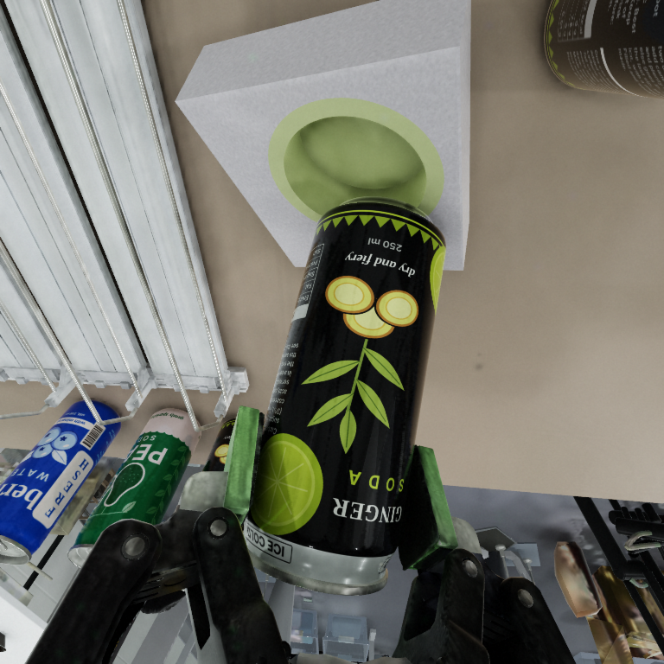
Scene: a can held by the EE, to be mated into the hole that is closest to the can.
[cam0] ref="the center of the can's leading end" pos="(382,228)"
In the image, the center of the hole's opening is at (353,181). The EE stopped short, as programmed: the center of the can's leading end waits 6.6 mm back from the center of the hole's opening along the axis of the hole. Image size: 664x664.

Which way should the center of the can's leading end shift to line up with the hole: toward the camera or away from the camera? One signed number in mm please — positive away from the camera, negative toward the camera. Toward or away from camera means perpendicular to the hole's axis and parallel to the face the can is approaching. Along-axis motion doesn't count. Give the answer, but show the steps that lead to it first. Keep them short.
Leading end at (382,228), hole at (353,181)
Gap along the axis ≈ 6.6 mm
Pushed straight in, it lands at (385,216)
Its miss has a component of 26.4 px away from the camera
Scale that way ≈ 1.59 px/mm
Offset = 26.4 / 1.59 = 16.6 mm
=> -16.6
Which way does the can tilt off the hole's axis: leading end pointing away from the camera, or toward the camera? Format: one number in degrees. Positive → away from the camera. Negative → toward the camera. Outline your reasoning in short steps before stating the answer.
Leading end at (382,228)
50 mm back along its center line: (360,333)
If it were straight, that would be at (360,329)
The difference has a component of 4.4 px away from the camera
At about 0.89 px/mm, that's 4.4 / 0.89 = 4.9 mm
Its rear end leans asin(4.9 / 50) = 6° that way, so its leading end points toward the camera
=> -6
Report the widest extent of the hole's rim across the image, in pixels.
146 px
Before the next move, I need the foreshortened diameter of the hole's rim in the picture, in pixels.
107 px
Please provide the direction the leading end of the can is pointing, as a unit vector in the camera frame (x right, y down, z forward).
[0.22, -0.94, 0.25]
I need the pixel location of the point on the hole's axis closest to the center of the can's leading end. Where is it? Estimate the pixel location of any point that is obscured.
(350,194)
